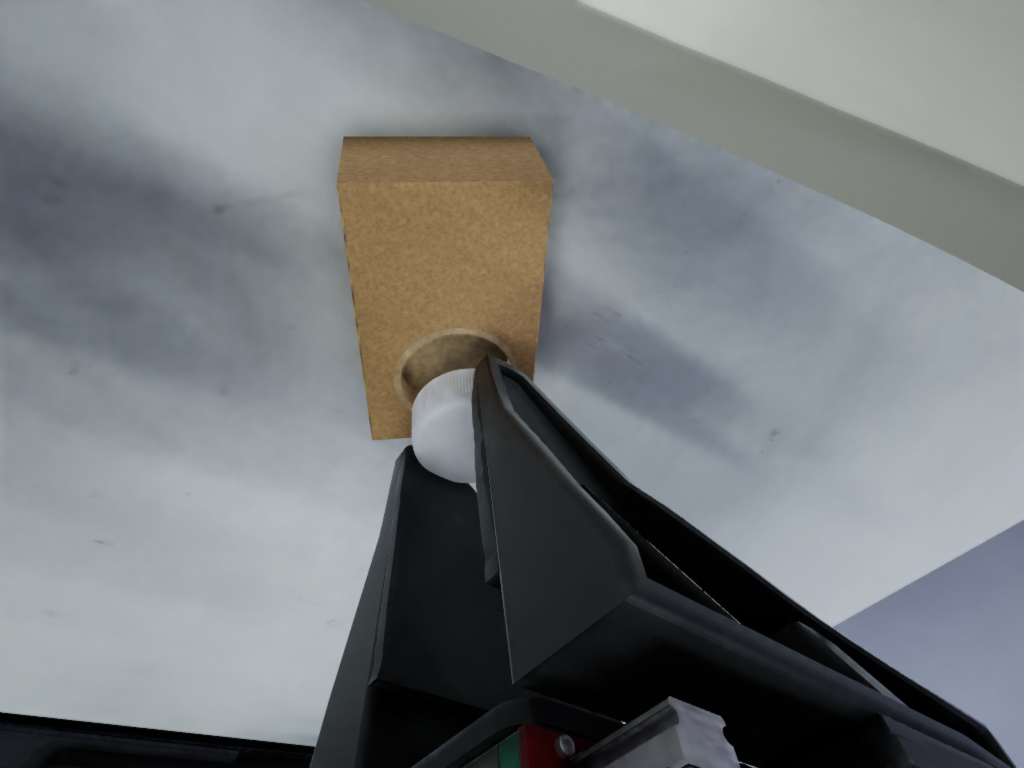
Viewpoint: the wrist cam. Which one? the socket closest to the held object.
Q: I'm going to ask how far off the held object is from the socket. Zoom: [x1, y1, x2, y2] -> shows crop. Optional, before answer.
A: [280, 240, 540, 500]
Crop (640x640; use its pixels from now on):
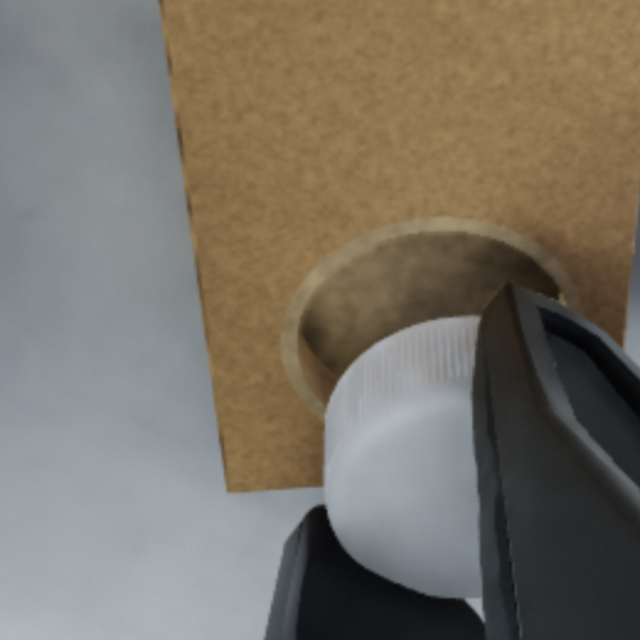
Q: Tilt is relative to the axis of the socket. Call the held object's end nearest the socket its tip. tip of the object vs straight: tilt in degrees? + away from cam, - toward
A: +2°
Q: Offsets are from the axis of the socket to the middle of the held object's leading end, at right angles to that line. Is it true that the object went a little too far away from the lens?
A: Yes
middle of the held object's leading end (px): (466,426)
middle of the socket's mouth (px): (435,342)
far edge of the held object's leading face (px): (480,525)
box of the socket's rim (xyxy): [297, 231, 569, 440]
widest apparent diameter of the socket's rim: 273 px
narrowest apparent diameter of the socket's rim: 208 px
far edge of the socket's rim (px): (450,439)
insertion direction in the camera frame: [-0.16, -0.64, 0.75]
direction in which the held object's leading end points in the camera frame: [-0.10, -0.62, 0.78]
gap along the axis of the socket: 12.1 mm
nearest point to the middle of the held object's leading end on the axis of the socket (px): (445,419)
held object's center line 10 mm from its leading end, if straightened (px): (477,497)
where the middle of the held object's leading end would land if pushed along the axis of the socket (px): (454,349)
